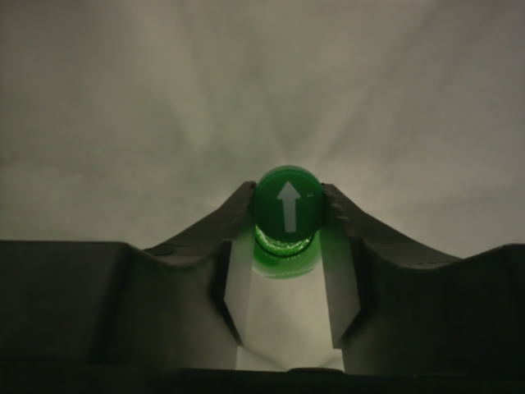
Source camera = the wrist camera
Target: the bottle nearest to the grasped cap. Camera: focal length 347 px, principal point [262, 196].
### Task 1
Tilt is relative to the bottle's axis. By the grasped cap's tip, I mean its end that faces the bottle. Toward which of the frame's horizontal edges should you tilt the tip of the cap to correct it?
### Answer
Toward the bottom edge

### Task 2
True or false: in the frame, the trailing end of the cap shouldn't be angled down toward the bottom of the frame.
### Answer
True

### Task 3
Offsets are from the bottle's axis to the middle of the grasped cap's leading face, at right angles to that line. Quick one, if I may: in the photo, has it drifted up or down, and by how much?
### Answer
Up, 8.6 mm

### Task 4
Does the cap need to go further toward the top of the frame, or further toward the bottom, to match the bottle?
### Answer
Further toward the bottom

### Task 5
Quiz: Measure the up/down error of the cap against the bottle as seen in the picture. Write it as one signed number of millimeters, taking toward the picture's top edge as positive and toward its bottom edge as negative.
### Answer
+8.6 mm

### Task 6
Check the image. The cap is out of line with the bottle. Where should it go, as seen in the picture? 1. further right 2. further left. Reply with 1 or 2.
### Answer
2

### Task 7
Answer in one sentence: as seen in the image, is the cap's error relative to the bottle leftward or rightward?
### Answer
Its error is rightward.
